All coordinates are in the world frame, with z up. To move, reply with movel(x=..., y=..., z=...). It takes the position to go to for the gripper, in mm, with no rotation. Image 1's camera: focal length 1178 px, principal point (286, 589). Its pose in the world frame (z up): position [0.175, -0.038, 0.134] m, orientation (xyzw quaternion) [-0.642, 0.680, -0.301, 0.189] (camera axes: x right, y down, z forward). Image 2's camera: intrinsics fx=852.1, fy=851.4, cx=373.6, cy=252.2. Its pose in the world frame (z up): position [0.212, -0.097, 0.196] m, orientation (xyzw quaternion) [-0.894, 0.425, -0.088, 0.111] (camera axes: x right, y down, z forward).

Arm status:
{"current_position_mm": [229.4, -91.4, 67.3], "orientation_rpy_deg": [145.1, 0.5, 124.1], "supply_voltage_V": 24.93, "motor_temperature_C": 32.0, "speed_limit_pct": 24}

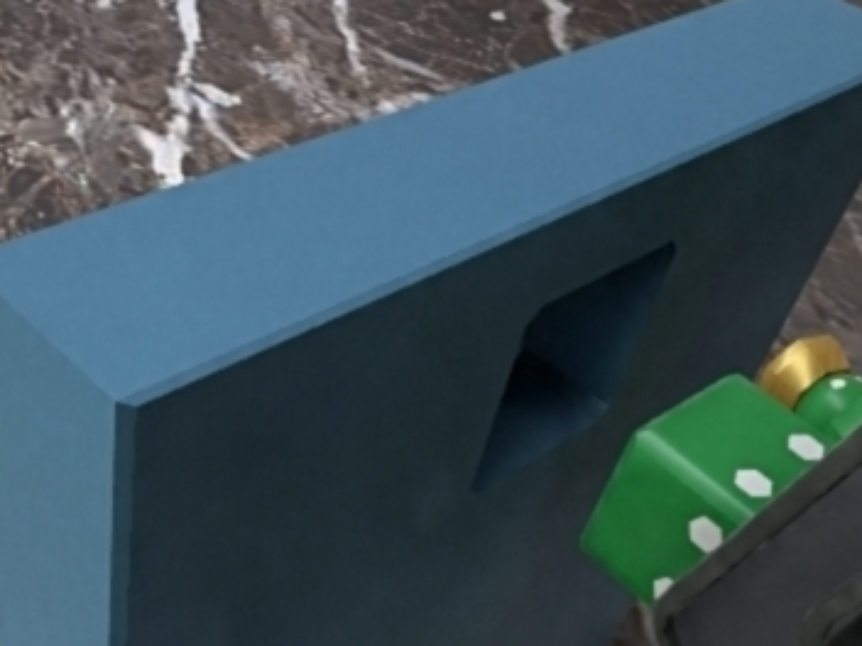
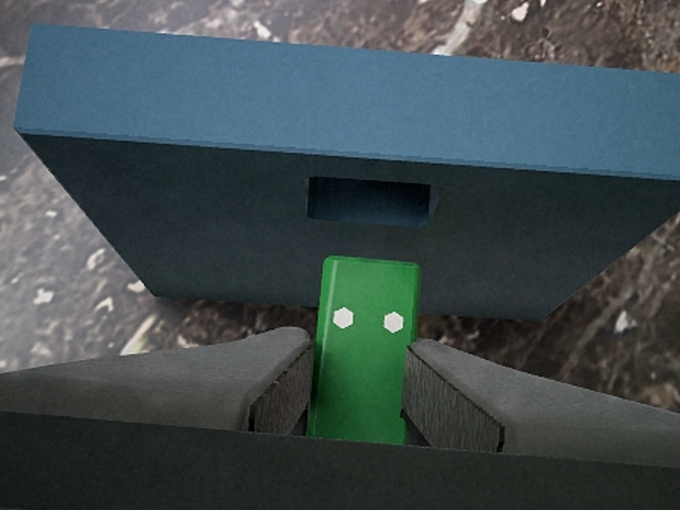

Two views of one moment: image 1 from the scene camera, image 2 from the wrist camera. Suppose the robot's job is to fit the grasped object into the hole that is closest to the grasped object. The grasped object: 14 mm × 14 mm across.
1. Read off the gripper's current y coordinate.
-91.4 mm
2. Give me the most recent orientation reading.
[145.1, 0.5, 124.1]
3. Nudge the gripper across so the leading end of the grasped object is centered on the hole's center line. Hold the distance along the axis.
movel(x=229.0, y=-90.8, z=70.4)
